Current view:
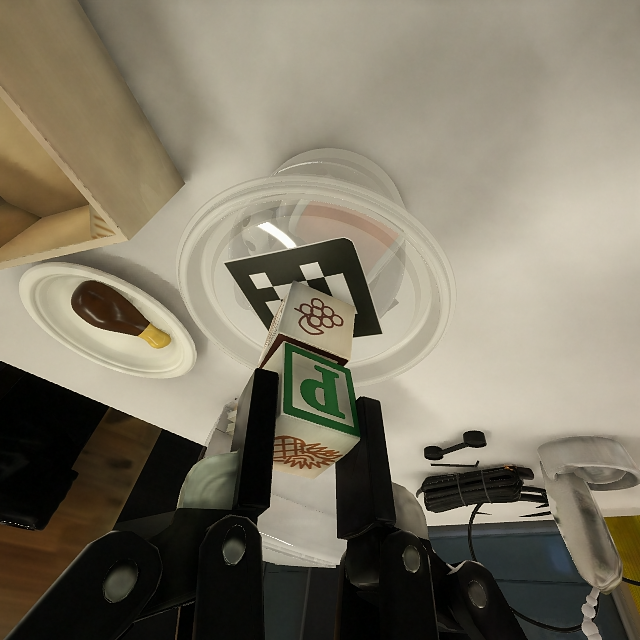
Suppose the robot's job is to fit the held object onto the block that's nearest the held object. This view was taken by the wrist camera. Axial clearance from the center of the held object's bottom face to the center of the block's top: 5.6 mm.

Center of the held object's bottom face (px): [298, 378]
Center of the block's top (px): [300, 366]
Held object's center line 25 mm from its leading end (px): [299, 438]
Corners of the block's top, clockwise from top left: [277, 331], [351, 360], [319, 394], [254, 371]
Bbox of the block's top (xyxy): [254, 331, 351, 394]
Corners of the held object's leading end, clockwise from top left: [283, 339], [351, 368], [309, 409], [245, 388]
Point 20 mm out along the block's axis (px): [290, 412]
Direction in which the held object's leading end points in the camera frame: [-0.07, -0.63, 0.77]
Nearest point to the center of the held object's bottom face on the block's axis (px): [297, 378]
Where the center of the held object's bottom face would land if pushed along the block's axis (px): [300, 366]
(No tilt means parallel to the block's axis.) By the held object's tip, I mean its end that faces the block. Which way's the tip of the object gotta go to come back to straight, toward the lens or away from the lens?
Toward
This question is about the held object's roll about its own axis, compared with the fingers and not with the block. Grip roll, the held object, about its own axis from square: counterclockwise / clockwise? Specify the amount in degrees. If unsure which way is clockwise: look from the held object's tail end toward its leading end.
Clockwise, 9°
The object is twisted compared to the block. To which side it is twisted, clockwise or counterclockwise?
Clockwise
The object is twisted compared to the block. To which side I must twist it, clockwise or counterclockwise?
Counterclockwise
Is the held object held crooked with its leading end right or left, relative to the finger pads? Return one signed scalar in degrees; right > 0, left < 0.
0
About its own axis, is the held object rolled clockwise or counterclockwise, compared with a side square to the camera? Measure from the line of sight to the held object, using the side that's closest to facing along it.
Clockwise
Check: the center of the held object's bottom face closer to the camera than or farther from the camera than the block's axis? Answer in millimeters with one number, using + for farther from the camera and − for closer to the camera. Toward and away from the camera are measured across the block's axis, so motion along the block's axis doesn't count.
0.3
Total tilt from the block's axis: 14°
